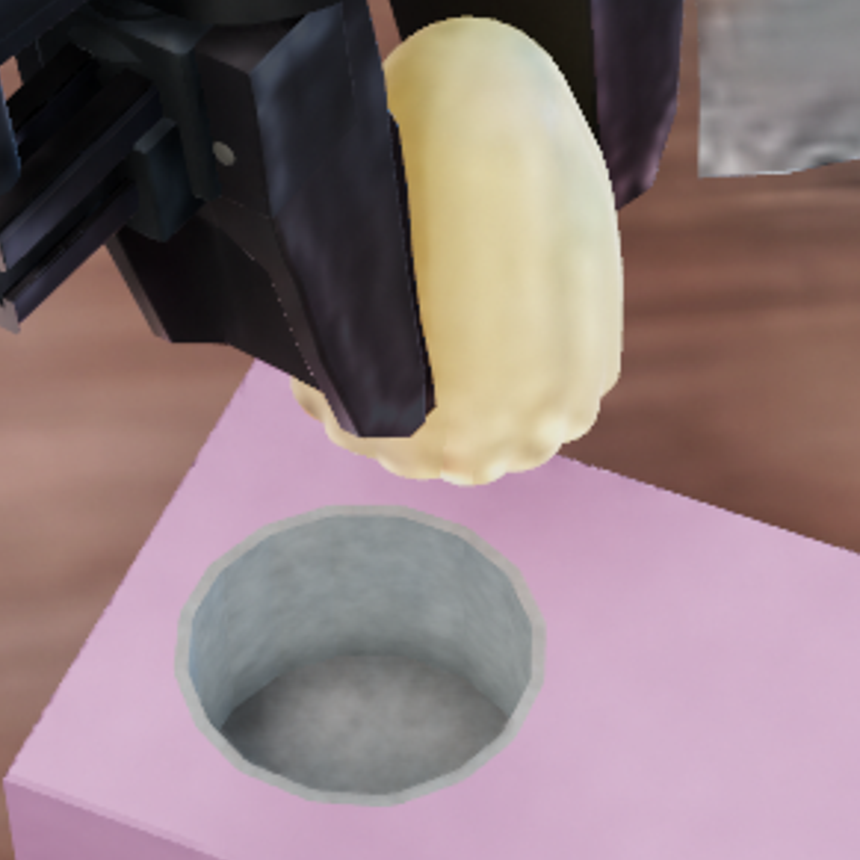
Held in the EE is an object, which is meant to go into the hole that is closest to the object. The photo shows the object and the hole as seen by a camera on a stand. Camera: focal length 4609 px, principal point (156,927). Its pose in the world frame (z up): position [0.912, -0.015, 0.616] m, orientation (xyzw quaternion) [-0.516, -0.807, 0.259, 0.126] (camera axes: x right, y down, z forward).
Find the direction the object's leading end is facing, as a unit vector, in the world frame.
[-0.02, -0.09, -1.00]
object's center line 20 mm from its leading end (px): (462,202)
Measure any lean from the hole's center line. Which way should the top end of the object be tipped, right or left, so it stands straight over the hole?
It should be tipped left.
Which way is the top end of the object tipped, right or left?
It's tipped right.
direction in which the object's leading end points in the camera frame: [-0.01, 0.50, 0.86]
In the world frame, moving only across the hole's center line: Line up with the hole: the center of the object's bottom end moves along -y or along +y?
-y
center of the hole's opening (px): (359,652)
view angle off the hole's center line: 37°
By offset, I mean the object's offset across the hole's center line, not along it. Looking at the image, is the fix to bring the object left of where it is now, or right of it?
The fix is to bring it left.
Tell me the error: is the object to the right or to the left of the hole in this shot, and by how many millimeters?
To the right, 8.8 millimeters
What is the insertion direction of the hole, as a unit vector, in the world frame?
[0.00, 0.00, -1.00]
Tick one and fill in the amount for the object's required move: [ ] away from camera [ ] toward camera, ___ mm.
Toward camera, 12.3 mm
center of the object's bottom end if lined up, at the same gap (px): (351,457)
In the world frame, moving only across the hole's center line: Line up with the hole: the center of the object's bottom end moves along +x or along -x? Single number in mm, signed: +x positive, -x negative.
14.9
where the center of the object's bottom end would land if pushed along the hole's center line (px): (450,544)
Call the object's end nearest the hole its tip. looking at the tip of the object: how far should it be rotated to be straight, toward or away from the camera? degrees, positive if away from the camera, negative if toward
-3°
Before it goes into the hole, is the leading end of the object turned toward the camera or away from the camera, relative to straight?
away
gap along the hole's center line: 28.5 mm
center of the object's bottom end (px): (447,346)
